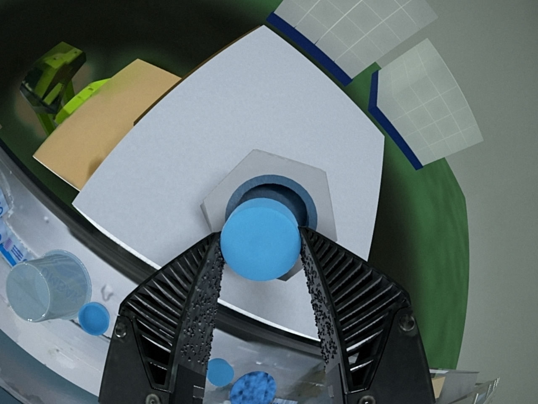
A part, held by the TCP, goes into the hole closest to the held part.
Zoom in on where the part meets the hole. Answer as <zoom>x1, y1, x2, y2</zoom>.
<zoom>160, 130, 340, 310</zoom>
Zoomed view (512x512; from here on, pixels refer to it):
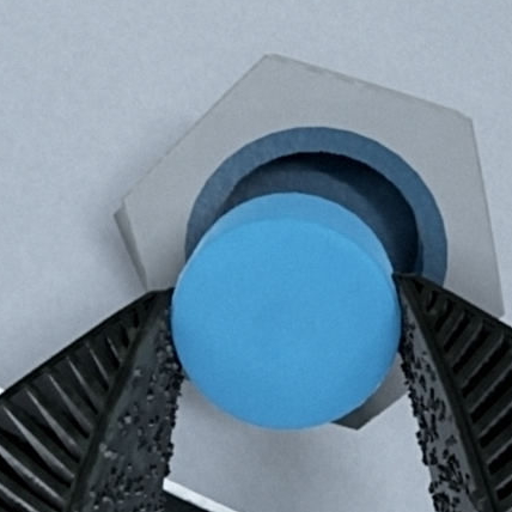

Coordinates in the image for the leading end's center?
(290, 296)

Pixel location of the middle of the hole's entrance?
(315, 259)

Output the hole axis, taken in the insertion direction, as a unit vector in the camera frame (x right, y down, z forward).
[0.06, -0.23, 0.97]

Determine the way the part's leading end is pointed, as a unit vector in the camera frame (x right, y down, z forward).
[0.03, -0.16, 0.99]

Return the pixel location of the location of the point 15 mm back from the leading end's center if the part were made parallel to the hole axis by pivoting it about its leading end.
(281, 335)

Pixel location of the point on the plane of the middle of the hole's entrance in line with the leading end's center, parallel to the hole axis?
(296, 270)

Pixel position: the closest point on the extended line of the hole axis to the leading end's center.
(310, 284)

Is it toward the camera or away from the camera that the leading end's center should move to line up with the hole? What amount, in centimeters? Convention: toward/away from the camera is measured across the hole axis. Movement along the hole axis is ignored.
Toward, 0.3 cm

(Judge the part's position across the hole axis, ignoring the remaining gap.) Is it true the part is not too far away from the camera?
No

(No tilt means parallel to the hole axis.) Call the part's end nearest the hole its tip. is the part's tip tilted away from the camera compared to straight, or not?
yes

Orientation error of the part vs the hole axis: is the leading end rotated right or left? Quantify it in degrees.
Left, 1 deg
